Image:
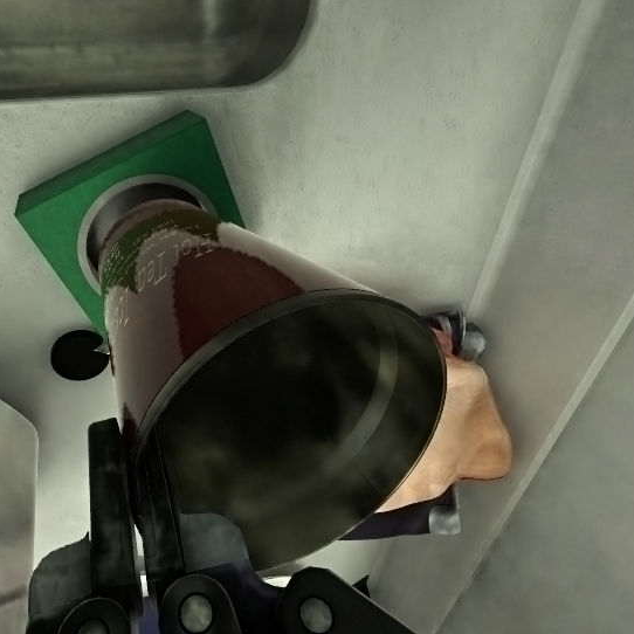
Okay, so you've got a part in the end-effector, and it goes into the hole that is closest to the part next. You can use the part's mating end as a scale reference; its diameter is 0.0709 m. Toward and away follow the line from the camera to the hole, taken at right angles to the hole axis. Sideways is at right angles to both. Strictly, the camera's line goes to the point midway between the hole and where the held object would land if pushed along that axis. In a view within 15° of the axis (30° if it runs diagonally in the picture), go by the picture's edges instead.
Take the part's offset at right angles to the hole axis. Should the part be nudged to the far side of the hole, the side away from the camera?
No

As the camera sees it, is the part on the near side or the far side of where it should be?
the far side

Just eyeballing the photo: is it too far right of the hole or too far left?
It's too far right.

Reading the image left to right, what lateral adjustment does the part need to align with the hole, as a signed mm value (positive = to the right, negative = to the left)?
-1.4 mm

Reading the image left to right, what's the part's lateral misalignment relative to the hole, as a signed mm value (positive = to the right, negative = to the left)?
+1.4 mm

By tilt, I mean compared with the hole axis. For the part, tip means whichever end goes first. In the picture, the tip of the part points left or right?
left

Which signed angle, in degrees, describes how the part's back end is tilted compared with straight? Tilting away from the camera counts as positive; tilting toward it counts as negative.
-4°
